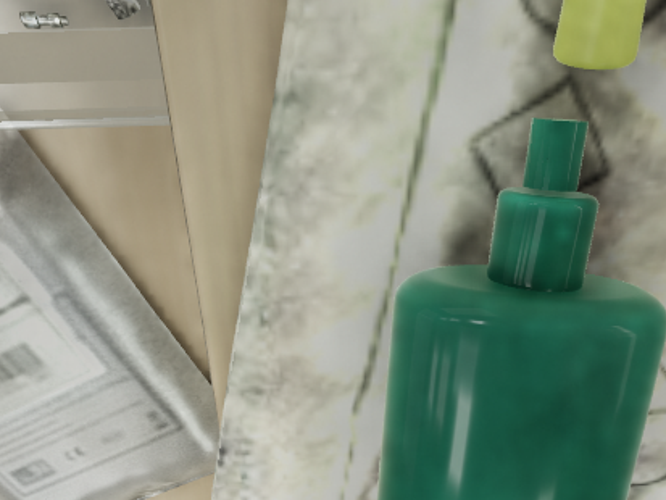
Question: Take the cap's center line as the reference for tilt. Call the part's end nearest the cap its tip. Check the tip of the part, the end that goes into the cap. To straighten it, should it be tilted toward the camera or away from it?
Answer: Toward the camera
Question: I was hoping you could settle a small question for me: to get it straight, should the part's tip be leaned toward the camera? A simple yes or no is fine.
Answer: Yes
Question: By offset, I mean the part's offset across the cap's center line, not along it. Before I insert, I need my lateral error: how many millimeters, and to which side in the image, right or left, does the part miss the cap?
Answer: 3.2 mm, left
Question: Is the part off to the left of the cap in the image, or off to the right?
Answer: It's off to the left.
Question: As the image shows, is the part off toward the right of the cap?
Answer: No
